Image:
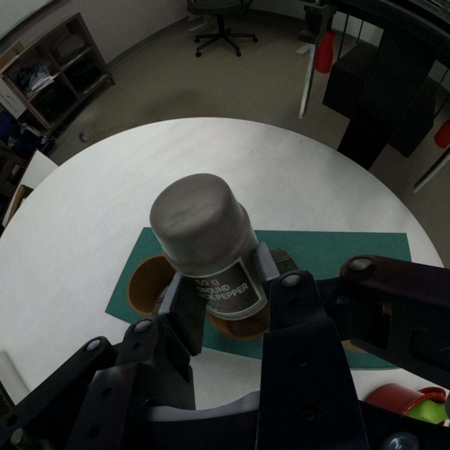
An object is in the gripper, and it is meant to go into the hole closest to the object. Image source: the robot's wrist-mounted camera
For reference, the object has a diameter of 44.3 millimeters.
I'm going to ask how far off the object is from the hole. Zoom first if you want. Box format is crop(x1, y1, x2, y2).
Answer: crop(100, 140, 320, 360)
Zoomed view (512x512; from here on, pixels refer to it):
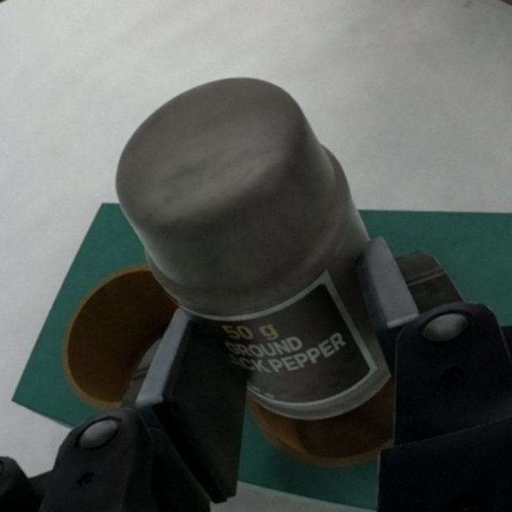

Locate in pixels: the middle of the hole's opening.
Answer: (338, 369)

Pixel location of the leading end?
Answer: (317, 335)

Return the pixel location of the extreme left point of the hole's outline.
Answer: (253, 378)

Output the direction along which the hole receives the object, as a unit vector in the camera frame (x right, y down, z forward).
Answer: [0.30, 0.60, 0.74]

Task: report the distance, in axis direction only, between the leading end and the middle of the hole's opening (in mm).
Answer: 16.5

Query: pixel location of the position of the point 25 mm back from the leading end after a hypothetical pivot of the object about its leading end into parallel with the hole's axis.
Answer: (285, 289)

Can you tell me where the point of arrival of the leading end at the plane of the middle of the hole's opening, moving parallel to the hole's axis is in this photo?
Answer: (332, 358)

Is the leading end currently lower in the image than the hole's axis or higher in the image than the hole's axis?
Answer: higher

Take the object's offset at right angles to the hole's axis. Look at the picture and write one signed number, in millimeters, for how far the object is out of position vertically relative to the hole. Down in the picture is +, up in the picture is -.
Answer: -3.5 mm

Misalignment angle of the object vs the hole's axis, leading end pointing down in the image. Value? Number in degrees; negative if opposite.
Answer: 2
